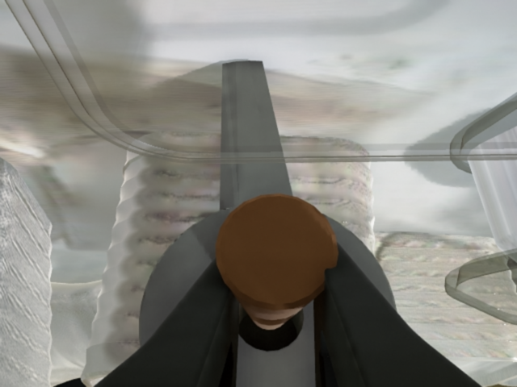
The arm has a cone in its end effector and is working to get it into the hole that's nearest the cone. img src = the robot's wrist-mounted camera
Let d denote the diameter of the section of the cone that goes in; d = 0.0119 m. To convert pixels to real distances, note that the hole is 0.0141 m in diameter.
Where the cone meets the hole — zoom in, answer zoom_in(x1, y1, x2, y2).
zoom_in(130, 177, 340, 387)
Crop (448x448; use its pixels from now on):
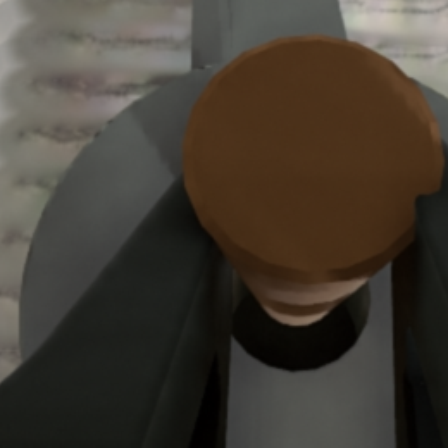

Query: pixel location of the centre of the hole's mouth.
[296, 295]

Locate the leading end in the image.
[296, 287]

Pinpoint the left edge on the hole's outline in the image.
[221, 288]

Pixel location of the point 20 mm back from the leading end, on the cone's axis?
[303, 231]

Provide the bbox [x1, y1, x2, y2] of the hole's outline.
[221, 224, 370, 371]

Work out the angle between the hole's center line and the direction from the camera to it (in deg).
16

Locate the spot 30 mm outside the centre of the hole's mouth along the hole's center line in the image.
[307, 183]

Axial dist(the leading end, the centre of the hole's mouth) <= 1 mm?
yes

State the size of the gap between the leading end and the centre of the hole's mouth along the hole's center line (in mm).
0.7

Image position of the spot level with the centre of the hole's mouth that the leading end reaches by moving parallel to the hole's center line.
[296, 289]

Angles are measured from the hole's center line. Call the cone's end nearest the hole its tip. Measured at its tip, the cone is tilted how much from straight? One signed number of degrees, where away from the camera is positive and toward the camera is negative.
+3°

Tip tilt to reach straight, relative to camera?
3° toward the camera.

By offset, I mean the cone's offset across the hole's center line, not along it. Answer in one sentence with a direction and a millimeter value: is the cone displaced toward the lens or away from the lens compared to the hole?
It is displaced 0.6 mm away from the lens.

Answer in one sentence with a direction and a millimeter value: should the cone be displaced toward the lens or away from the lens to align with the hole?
It should be displaced 0.6 mm toward the lens.
